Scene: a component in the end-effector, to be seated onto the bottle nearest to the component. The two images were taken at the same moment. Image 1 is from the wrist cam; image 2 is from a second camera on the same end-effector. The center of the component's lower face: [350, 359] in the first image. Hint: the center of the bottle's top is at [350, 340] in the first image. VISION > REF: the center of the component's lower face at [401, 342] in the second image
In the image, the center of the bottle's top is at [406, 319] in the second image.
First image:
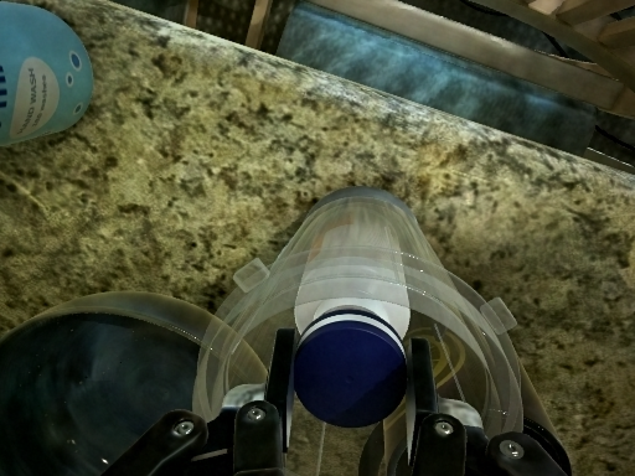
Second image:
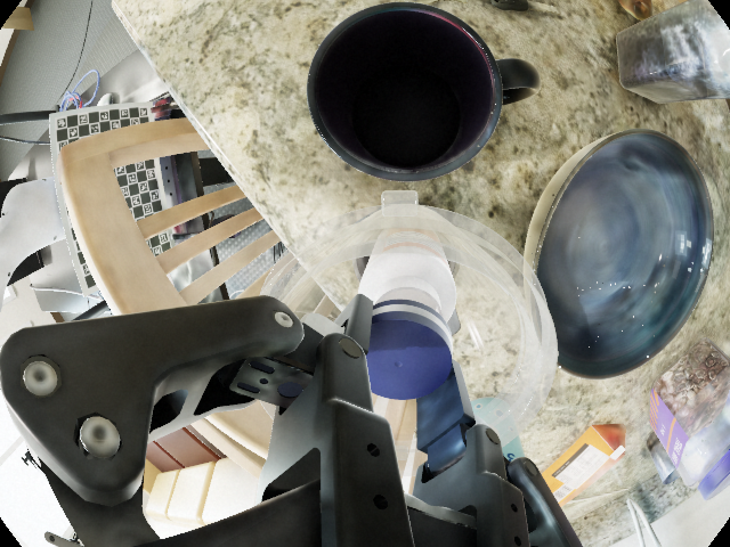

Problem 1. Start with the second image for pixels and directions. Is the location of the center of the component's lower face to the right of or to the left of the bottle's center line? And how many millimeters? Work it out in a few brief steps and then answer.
Leading end at [401, 342], bottle at [406, 319]
Gap along the axis ≈ 16.1 mm
Pushed straight on, it lands at [402, 322]
Its miss has a component of 3.9 px left
Scale that way ≈ 2.26 px/mm
Offset = 3.9 / 2.26 = 1.7 mm
Final answer: 1.7 mm left

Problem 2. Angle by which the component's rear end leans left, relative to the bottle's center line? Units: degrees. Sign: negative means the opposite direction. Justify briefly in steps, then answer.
Leading end at [401, 342]
10 mm back along its center line: [399, 358]
If it were straight, that would be at [400, 357]
The difference has a component of 1.1 px left
At about 2.7 px/mm, that's 1.1 / 2.7 = 0.4 mm
Its rear end leans asin(0.4 / 10) = 2° that way, so its leading end points right
Final answer: 2

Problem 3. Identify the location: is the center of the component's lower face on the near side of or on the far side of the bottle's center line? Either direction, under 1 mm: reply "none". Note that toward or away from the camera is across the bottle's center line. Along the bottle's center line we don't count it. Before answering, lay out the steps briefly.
The second image: leading end at [401, 342], bottle at [406, 319]
The first image: leading end at [350, 359], bottle at [350, 340]
Let g be the gap along the axis, d the offset away from the second image's camera, and s the offset to the right in the second image
s ≈ -1.7 mm
In the second image it looks 9.3 mm out along the axis: 0.5 g + 0.87 d + 0.01 s = 9.3
In the first image it looks 6.6 mm out along the axis: 0.53 g - 0.67 d + 0.52 s = 6.6
Solving: g = 16.0 mm, d = 1.5 mm
Final answer: far side
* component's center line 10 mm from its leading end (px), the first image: [349, 374]
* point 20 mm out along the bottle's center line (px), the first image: [348, 370]
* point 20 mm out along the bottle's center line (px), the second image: [405, 345]
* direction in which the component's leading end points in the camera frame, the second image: [0.18, -0.40, 0.90]
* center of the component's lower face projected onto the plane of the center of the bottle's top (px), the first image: [351, 335]

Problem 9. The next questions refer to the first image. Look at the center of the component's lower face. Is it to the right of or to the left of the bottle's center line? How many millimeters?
0.5 mm right
